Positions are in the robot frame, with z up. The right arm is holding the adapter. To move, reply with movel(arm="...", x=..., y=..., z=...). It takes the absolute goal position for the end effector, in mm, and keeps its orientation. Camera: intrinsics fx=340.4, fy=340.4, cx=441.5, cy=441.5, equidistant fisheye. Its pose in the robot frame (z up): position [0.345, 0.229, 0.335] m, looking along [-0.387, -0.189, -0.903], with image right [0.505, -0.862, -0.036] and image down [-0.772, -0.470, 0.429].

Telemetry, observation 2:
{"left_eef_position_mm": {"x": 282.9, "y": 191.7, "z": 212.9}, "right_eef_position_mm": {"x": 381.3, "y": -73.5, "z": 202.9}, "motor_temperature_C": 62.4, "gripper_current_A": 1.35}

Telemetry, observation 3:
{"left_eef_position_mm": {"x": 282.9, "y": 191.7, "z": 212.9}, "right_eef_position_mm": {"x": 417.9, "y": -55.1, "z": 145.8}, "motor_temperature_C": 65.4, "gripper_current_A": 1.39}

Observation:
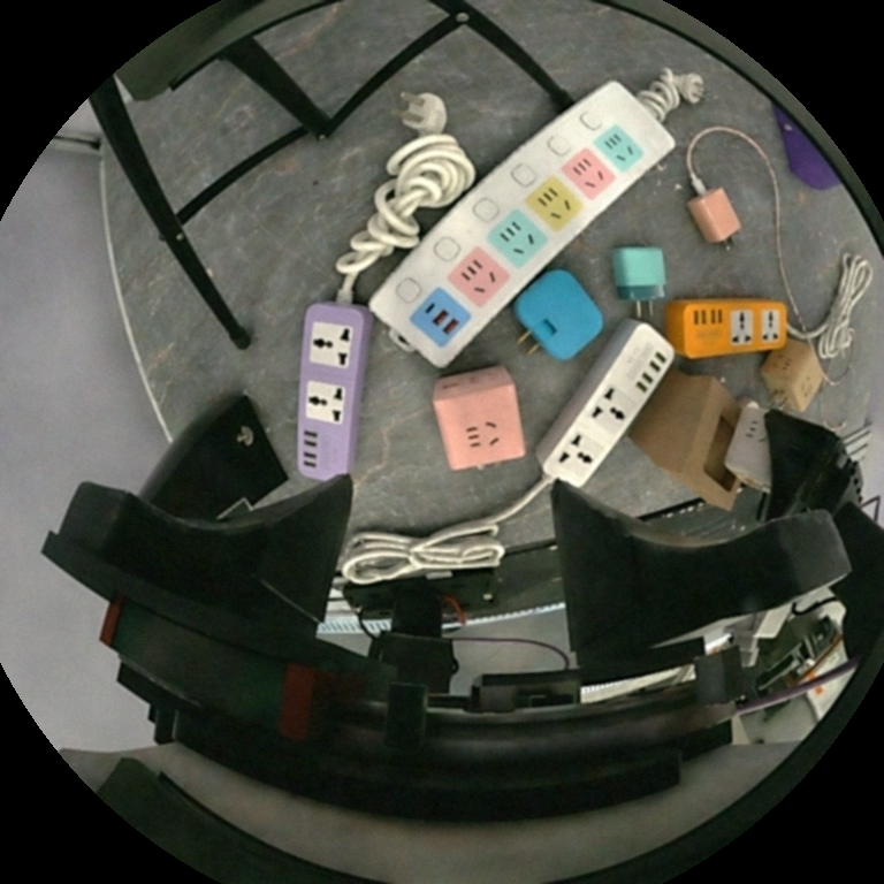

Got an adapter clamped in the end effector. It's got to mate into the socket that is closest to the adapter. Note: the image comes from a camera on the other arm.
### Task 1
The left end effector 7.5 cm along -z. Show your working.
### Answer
Now at {"x": 282.9, "y": 191.7, "z": 212.9}
Move by {"x": 0.0, "y": 0.0, "z": -75.0}
x: 282.9 + 0.0 = 282.9
y: 191.7 + 0.0 = 191.7
z: 212.9 - 75.0 = 137.9
Answer: movel(arm="left", x=282.9, y=191.7, z=137.9)
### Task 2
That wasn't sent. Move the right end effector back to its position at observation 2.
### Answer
movel(arm="right", x=381.3, y=-73.5, z=202.9)
